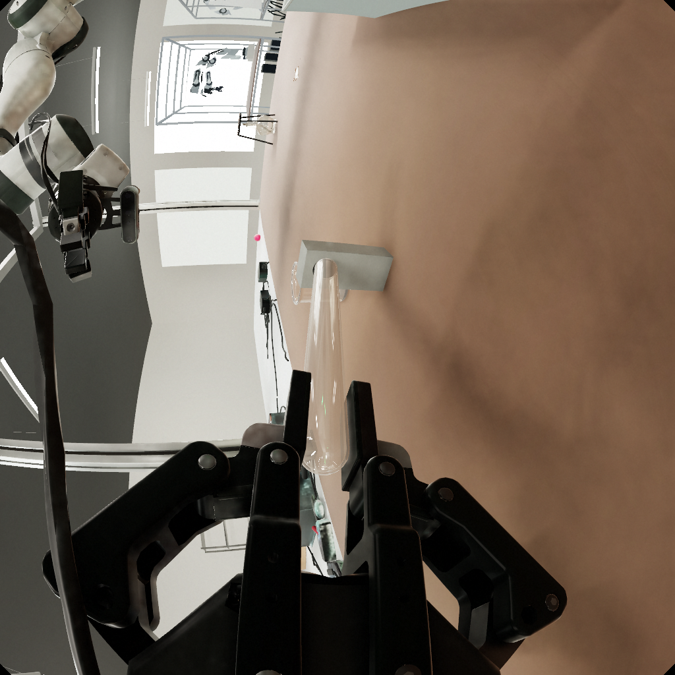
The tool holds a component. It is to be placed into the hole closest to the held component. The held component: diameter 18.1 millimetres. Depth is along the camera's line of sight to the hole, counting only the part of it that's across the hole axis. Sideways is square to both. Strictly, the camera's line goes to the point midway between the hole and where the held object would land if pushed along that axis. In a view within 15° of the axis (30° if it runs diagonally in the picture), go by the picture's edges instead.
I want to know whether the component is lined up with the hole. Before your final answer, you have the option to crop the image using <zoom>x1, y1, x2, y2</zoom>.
<zoom>290, 220, 390, 320</zoom>
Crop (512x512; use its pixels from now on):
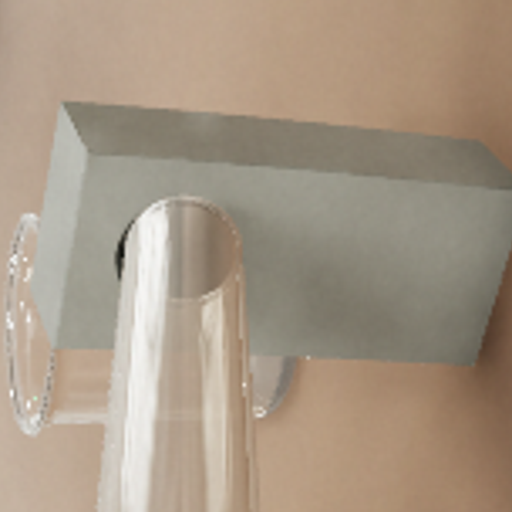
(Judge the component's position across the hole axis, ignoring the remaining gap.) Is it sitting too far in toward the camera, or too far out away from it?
Too far in toward the camera
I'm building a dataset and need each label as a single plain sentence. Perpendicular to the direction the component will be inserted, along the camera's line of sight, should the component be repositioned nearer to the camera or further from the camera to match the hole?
It should be repositioned further from the camera.
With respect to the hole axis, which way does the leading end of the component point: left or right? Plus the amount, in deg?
10° right
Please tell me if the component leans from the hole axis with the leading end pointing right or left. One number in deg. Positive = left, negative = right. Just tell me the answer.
-10
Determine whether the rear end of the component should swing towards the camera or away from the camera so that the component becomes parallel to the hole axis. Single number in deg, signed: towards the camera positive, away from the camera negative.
-13
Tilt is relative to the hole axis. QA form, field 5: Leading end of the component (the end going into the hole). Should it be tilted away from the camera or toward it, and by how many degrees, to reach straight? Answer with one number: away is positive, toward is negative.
-13°
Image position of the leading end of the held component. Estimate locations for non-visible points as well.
(183, 250)
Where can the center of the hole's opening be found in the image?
(175, 254)
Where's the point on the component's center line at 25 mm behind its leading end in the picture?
(182, 313)
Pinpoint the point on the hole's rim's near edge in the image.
(149, 207)
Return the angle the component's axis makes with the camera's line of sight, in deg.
20
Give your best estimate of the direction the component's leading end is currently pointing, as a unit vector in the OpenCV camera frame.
[-0.02, -0.54, 0.84]
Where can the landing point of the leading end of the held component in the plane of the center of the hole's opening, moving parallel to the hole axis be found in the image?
(179, 242)
